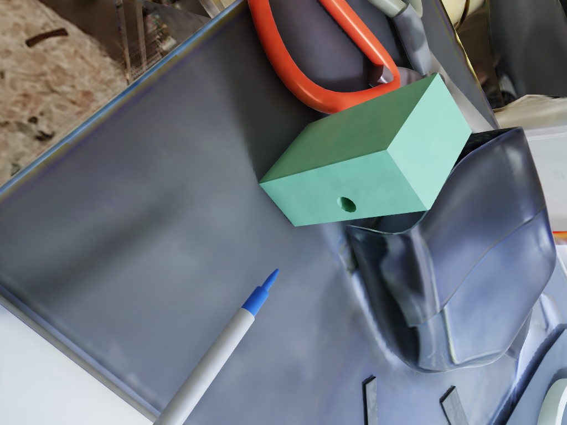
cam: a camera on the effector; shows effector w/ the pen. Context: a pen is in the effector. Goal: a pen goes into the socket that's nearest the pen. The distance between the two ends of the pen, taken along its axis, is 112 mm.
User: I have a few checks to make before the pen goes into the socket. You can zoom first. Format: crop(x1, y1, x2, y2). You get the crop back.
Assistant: crop(150, 130, 380, 360)
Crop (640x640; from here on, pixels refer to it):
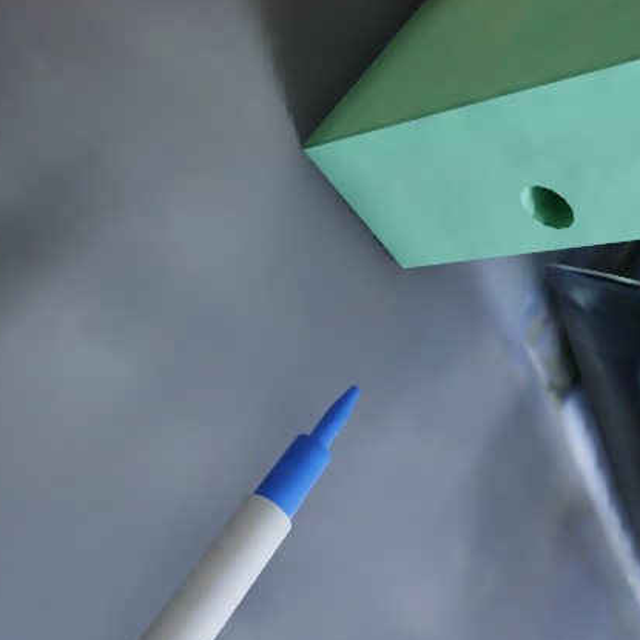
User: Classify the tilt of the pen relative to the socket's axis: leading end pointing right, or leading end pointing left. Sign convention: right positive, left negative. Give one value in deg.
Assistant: 0
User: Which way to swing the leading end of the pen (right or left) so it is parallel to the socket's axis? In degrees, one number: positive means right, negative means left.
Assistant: 0
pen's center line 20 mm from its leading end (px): (256, 528)
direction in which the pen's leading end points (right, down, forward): [0.49, -0.62, 0.62]
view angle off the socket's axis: 55°
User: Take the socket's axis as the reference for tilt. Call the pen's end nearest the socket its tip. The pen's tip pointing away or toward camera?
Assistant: away
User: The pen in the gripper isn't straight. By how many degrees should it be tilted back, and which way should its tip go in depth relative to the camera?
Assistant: 9°, tip toward the camera
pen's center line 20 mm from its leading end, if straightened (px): (250, 537)
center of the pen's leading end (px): (355, 389)
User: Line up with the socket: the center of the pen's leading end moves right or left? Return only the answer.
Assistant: right
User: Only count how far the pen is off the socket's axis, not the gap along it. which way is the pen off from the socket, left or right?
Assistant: left
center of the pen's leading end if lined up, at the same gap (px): (403, 419)
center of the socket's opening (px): (547, 207)
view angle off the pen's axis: 58°
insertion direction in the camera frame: [0.53, -0.69, 0.49]
